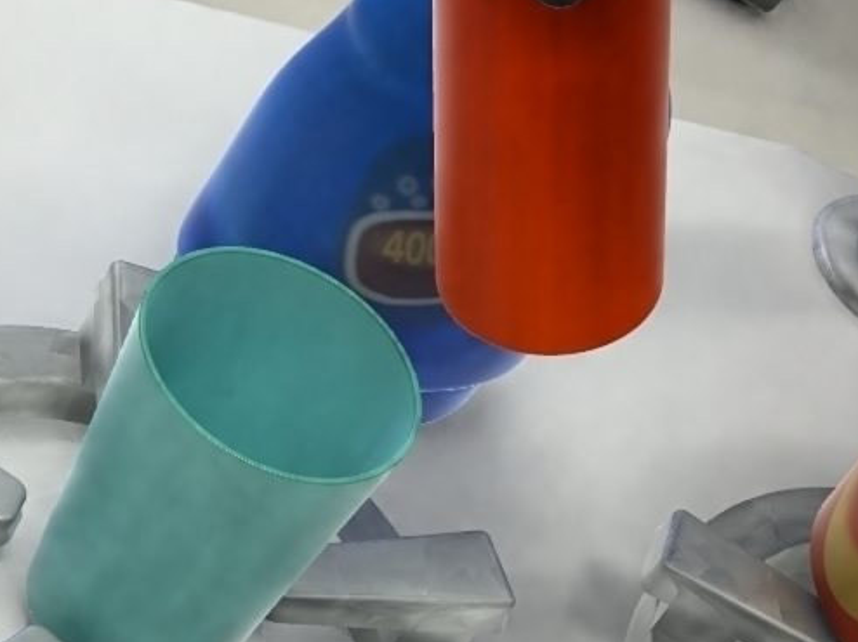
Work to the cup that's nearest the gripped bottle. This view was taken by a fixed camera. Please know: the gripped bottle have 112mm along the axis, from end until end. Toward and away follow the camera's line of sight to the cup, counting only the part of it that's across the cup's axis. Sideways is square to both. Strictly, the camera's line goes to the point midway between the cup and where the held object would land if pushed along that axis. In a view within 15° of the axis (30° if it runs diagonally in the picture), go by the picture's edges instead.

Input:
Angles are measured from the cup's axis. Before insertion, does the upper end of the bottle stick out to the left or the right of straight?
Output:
left
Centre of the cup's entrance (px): [282, 362]
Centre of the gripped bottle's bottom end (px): [549, 280]
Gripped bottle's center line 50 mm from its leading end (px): [551, 29]
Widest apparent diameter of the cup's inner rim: 294 px
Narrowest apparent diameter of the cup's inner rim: 193 px
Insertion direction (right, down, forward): [-0.40, 0.65, 0.65]
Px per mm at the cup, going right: 6.3
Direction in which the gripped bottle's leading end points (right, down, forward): [0.04, 0.72, 0.69]
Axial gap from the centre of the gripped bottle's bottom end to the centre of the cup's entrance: 35 mm
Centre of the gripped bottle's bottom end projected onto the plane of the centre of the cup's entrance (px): [453, 423]
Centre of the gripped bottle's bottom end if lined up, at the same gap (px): [372, 215]
